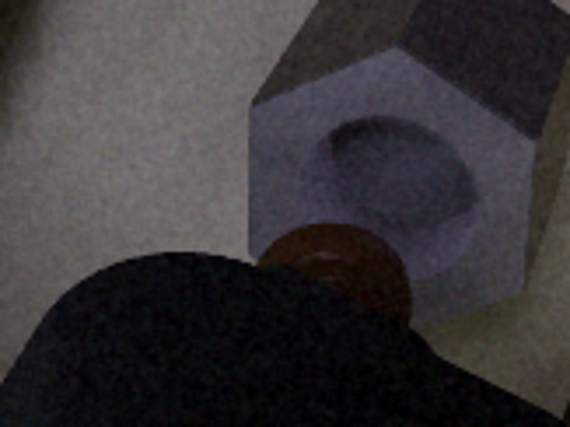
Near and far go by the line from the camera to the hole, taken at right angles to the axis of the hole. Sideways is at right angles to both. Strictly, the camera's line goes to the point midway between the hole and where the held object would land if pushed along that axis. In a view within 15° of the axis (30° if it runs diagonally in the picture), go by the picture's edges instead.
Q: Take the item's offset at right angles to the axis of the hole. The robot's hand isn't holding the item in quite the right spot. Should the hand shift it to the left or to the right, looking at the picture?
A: It should shift it to the right.

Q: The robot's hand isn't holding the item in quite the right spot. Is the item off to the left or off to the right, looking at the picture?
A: It's off to the left.

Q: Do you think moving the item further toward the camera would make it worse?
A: No

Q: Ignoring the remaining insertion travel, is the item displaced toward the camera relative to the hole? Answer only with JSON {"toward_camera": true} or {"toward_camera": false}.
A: {"toward_camera": false}

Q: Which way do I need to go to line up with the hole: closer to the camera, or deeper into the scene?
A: Closer to the camera.

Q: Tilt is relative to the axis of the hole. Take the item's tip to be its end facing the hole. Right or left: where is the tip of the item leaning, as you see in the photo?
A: left

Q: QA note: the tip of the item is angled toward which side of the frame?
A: Left

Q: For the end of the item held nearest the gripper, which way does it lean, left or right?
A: right
